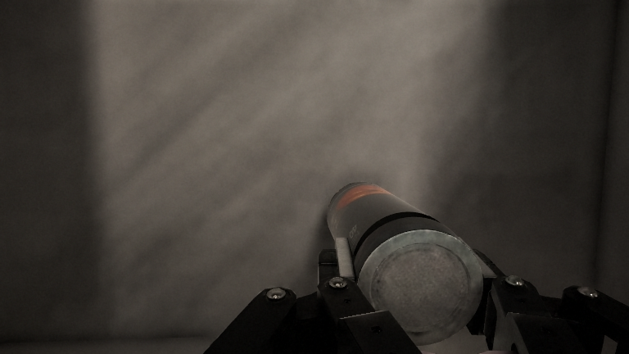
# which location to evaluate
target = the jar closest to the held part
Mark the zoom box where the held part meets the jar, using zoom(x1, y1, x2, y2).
zoom(300, 134, 520, 354)
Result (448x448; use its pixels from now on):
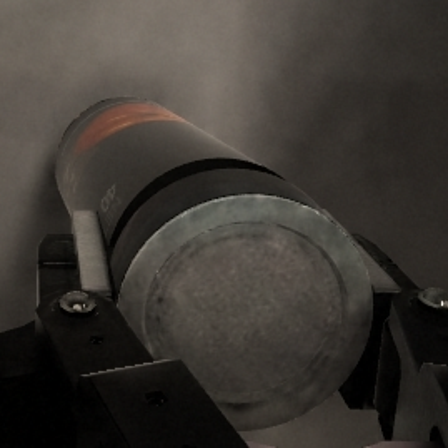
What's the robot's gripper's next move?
Swing the held part's tail end 3° right and 6° toward the top of the picture, pivoting on its leading end. Then guide it straight on.
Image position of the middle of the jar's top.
[216, 268]
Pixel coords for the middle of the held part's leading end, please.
[225, 281]
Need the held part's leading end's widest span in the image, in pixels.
237 px
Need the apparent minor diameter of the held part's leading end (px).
214 px
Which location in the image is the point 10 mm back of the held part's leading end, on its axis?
[240, 309]
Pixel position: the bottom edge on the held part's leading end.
[219, 386]
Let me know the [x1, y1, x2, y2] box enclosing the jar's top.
[105, 157, 325, 376]
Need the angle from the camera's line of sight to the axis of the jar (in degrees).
25°
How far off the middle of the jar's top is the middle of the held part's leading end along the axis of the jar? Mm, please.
6.5 mm
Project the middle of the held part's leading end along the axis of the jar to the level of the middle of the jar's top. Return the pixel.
[214, 268]
